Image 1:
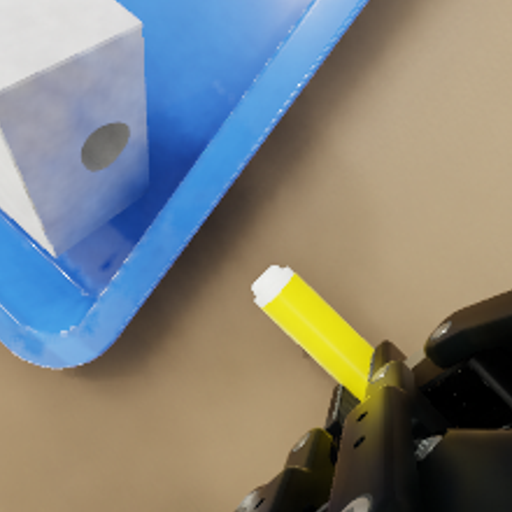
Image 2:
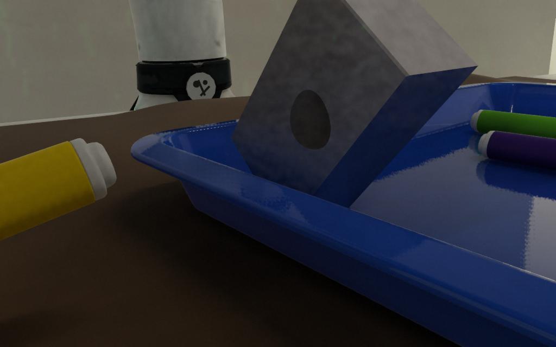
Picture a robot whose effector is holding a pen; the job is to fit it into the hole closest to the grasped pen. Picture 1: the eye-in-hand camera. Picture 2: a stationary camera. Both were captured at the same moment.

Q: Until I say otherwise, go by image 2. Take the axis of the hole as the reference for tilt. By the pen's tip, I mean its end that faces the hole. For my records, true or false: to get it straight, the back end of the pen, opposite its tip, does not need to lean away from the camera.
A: True
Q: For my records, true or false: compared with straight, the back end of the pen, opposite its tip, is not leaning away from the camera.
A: False
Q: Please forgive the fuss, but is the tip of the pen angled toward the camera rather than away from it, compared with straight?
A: Yes
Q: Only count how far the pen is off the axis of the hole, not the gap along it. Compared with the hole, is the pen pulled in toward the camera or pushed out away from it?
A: Pulled in
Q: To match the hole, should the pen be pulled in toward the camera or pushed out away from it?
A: Pushed out
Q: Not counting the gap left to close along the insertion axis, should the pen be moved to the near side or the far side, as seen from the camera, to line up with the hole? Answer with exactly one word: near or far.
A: far
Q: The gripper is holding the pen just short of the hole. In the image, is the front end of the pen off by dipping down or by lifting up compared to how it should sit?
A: up
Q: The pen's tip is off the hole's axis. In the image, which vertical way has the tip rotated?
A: Up
